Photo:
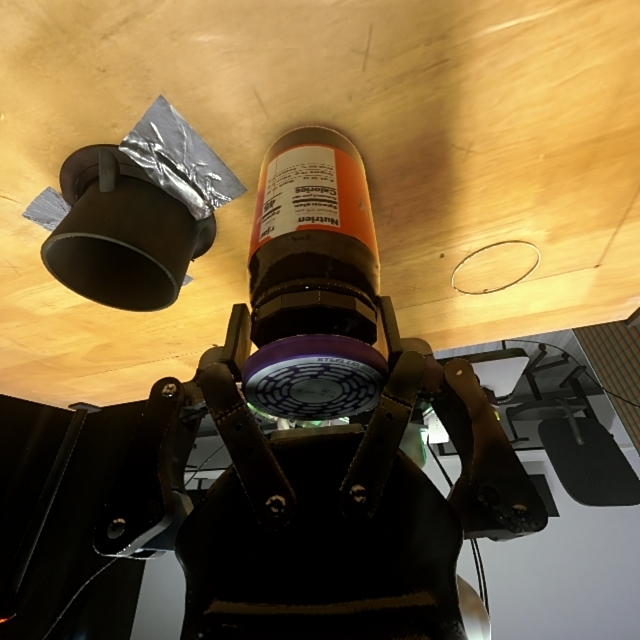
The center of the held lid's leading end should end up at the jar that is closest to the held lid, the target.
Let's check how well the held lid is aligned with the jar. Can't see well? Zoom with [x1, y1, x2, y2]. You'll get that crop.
[180, 210, 440, 470]
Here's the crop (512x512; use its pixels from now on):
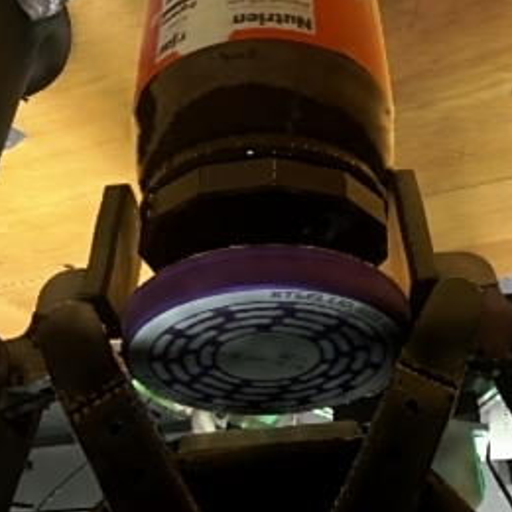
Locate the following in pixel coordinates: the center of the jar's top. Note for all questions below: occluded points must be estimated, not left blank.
(264, 256)
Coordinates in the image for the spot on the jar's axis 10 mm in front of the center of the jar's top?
(265, 294)
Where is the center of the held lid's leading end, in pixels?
(267, 328)
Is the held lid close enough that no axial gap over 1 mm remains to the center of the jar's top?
no
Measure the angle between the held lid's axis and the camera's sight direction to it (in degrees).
61 degrees
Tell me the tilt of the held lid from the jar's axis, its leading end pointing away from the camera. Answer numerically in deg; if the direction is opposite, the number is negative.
8
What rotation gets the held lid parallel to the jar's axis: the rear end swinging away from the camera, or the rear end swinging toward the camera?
away
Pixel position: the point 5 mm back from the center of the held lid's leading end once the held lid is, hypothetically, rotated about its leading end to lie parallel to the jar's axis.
(267, 348)
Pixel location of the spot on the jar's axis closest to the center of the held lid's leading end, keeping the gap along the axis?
(265, 318)
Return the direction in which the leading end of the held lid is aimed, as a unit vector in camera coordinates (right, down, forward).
[-0.04, -0.77, 0.64]
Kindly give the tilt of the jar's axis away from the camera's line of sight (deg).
62 degrees
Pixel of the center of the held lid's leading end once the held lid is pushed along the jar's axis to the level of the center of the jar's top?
(266, 267)
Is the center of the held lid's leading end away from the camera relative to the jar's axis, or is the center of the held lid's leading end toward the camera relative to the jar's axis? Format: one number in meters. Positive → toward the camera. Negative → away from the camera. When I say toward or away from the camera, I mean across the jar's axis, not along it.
-0.006
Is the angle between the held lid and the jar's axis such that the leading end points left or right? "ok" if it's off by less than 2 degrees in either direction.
ok
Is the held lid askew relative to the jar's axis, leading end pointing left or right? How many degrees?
left, 1 degree
